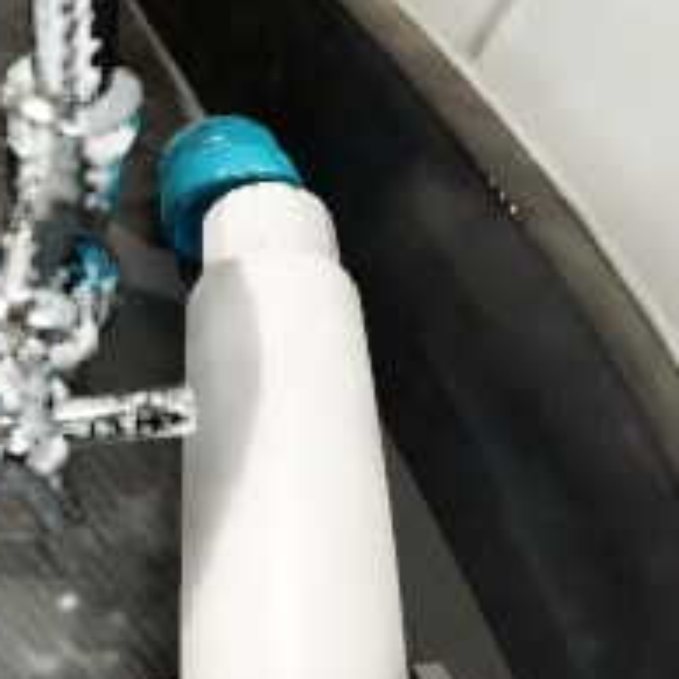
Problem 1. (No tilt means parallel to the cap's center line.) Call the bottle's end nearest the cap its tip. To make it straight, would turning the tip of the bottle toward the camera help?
Yes

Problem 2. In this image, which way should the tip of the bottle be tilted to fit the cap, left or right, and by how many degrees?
Left, 11 degrees

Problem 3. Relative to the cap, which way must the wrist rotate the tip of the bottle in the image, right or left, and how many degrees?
Left, 11 degrees

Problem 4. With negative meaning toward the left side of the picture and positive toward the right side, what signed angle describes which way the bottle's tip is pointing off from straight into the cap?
+11°

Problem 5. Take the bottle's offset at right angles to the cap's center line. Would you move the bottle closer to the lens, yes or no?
No

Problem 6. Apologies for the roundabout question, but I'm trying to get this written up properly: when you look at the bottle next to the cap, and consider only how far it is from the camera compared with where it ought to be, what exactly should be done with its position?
Move it farther from the camera

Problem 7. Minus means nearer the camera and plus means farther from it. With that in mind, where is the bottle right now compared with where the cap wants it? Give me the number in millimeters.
-3 mm

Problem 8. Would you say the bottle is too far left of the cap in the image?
No

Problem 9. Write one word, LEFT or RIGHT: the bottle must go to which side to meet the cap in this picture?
LEFT

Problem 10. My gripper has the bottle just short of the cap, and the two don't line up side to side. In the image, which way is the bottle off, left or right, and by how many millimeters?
Right, 6 mm
